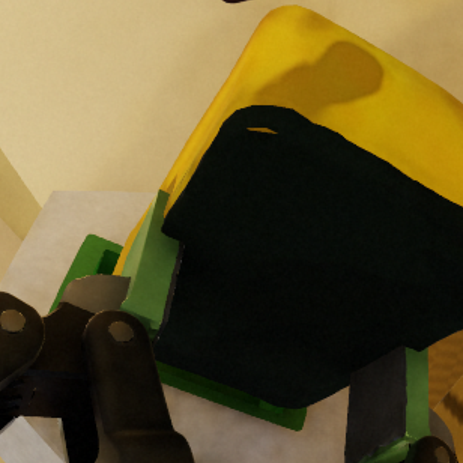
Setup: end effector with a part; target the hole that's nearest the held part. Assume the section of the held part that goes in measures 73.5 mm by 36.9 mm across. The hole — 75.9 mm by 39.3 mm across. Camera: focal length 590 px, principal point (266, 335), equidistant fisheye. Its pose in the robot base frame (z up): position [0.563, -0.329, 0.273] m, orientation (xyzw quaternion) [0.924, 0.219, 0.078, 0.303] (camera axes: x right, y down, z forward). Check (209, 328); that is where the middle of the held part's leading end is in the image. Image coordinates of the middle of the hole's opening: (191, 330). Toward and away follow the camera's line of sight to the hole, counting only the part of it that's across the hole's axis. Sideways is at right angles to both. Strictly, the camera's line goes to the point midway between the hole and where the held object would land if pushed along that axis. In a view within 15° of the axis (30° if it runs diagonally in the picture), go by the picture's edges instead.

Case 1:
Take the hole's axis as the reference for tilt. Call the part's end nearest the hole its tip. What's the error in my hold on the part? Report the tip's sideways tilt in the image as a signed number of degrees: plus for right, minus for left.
-6°
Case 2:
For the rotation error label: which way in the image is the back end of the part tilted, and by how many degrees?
Right, 6°
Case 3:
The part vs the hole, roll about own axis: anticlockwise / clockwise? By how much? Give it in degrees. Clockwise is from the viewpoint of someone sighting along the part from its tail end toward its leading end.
Anticlockwise, 1 degree
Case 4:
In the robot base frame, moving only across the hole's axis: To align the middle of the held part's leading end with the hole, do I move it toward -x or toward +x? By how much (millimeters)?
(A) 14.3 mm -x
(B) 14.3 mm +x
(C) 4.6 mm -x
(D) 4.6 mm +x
C
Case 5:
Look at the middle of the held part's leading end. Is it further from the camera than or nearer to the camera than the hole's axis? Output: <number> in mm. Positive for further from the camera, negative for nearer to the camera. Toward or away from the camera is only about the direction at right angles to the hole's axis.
-0.1
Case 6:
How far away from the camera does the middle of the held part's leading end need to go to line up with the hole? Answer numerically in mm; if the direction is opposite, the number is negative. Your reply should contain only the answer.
0.1
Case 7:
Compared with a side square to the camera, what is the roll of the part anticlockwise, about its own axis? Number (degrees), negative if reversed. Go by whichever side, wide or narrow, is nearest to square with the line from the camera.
28
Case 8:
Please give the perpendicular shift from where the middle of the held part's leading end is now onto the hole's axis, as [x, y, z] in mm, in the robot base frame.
[-4.6, 0.4, -1.4]
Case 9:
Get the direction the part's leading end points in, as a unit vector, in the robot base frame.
[-0.06, -0.88, -0.47]
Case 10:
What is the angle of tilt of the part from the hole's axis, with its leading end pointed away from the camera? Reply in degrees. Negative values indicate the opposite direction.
10
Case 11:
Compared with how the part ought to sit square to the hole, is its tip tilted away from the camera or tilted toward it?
Away from the camera
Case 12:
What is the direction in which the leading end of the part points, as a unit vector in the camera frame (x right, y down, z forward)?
[-0.46, 0.34, 0.82]
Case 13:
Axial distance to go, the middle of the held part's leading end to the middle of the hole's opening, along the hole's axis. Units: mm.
6.2 mm
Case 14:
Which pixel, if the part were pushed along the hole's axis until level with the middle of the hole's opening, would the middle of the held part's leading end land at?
(203, 338)
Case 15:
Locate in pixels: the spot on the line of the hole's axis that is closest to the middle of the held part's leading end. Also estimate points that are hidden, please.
(197, 320)
